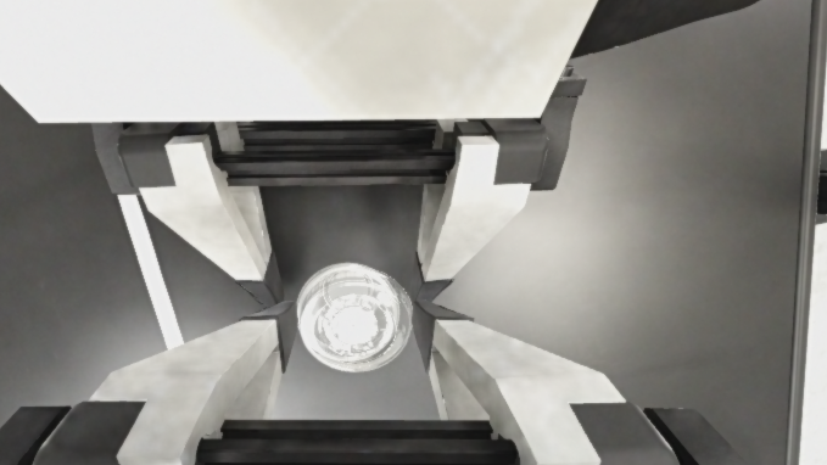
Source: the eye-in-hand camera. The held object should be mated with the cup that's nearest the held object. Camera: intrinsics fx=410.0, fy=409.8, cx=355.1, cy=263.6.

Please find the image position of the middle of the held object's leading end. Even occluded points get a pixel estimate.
[355, 319]
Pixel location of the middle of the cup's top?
[347, 314]
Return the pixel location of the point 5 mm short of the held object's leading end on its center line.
[354, 326]
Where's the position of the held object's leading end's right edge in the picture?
[414, 319]
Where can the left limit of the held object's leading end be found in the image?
[295, 319]
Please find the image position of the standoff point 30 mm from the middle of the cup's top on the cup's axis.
[347, 344]
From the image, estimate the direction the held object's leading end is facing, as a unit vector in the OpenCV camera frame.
[0.00, -0.44, 0.90]
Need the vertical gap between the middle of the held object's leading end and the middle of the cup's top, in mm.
6 mm
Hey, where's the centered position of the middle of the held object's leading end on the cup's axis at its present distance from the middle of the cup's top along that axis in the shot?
[347, 319]
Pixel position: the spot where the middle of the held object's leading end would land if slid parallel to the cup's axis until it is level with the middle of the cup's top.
[354, 314]
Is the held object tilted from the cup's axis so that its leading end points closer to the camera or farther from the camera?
closer
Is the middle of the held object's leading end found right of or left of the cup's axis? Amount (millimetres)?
right, 3 mm
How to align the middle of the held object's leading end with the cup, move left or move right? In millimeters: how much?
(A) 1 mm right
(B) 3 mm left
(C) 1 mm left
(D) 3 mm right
B
